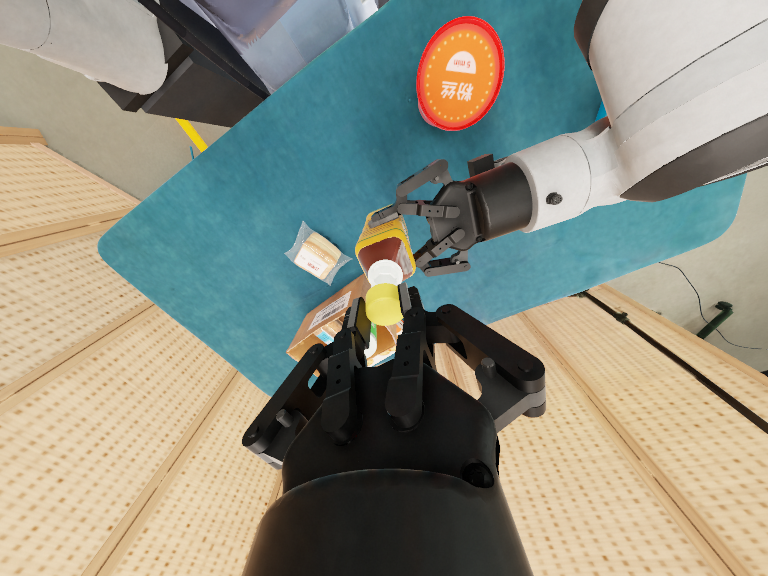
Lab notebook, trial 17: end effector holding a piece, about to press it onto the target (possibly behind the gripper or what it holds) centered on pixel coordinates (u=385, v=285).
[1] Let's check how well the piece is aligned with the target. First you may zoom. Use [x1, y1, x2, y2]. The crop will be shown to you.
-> [330, 230, 430, 330]
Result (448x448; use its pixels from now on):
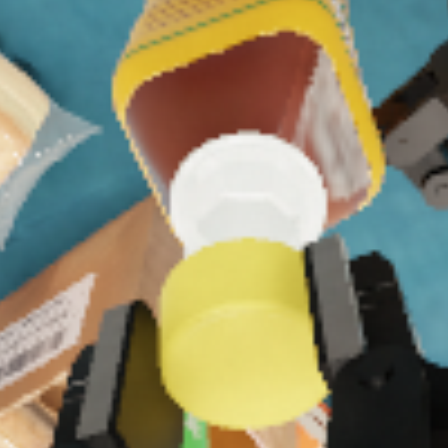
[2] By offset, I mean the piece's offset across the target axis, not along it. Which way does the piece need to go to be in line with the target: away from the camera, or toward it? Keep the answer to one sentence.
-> It needs to go toward the camera.
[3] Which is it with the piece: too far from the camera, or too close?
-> Too far from the camera, 2.0 mm.
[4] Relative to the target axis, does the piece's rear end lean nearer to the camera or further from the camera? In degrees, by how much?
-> 9° further
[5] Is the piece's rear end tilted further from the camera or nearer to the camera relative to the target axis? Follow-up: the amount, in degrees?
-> 9° further
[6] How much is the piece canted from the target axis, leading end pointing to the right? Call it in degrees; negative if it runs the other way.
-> -4
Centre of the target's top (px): (246, 247)
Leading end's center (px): (245, 303)
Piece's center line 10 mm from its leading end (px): (248, 342)
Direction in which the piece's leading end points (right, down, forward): [-0.05, -0.64, 0.77]
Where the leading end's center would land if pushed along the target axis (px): (246, 256)
